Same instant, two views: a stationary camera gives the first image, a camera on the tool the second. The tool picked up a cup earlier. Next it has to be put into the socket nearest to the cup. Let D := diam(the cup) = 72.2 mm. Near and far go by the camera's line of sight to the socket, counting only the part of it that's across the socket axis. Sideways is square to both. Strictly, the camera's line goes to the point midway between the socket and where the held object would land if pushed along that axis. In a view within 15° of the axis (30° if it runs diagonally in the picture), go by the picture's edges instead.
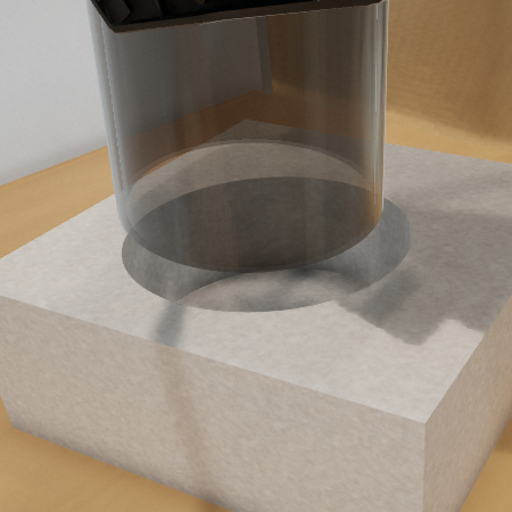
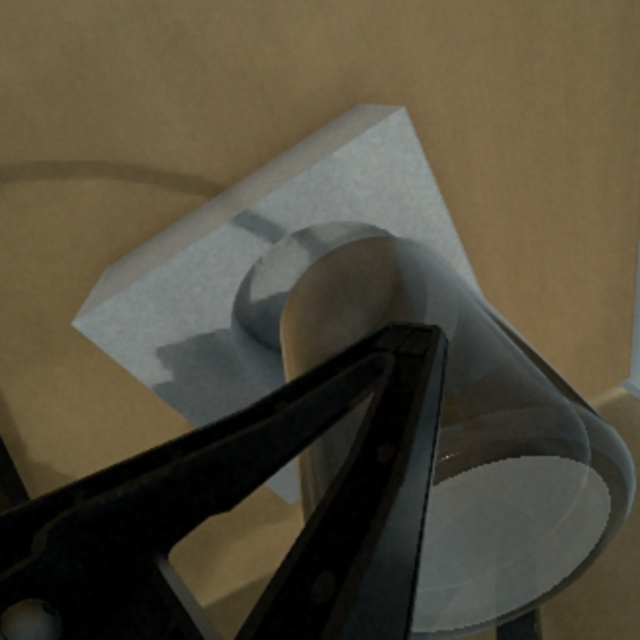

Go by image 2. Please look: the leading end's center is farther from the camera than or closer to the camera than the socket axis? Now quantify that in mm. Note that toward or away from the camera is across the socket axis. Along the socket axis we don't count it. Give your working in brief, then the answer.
Image 2: leading end at x=375, y=326, socket at x=336, y=319
Image 1: leading end at x=252, y=198, socket at x=269, y=234
Let g be the gap along the axis, d the offset away from image 2's camera, and s the offset to the right in image 2
s ≈ 11.3 mm
In image 2 it looks 9.7 mm out along the axis: 0.55 g + 0.83 d - 0.06 s = 9.7
In image 1 it looks 10.3 mm out along the axis: 0.89 g + 0.36 d + 0.27 s = 10.3
Solving: g = 4.2 mm, d = 9.7 mm
Answer: 9.7 mm farther
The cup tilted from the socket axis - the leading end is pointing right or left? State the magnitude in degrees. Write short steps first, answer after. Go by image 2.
Leading end at x=375, y=326
50 mm back along its center line: x=422, y=421
If it were straight, that would be at x=440, y=417
The difference has a component of 17.4 px left
At about 3.68 px/mm, that's 17.4 / 3.68 = 4.7 mm
Its rear end leans asin(4.7 / 50) = 5° that way, so its leading end points right
Answer: 5° right
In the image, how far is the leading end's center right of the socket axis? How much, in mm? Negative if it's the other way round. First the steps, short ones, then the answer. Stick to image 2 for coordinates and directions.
Leading end at x=375, y=326, socket at x=336, y=319
Gap along the axis ≈ 4.3 mm
Pushed straight in, it lands at x=371, y=321
Its miss has a component of 29.3 px right
Scale that way ≈ 2.6 px/mm
Offset = 29.3 / 2.6 = 11.3 mm
Answer: +11.3
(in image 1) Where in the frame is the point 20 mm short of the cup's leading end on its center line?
x=248, y=130
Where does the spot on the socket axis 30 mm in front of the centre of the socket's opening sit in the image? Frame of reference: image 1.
x=257, y=124
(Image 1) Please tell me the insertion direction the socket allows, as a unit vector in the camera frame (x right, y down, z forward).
[0.01, 0.81, 0.59]
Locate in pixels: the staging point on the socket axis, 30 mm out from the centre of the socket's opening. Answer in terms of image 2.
x=361, y=365
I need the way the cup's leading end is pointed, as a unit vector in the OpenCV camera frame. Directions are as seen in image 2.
[-0.19, -0.43, 0.88]
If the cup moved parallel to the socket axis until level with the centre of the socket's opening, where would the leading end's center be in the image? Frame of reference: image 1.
x=254, y=212
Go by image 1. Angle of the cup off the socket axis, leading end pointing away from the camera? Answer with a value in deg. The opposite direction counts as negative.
+5
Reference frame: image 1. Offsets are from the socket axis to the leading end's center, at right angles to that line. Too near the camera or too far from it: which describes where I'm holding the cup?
Too far from it.
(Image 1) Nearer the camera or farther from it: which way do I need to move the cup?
Nearer the camera.
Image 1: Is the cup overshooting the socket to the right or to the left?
left
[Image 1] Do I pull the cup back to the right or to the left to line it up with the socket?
right
